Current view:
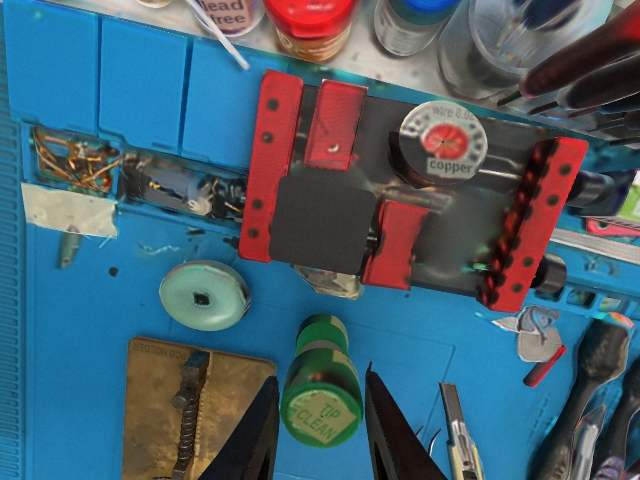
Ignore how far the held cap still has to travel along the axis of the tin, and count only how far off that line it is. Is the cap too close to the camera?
Yes.
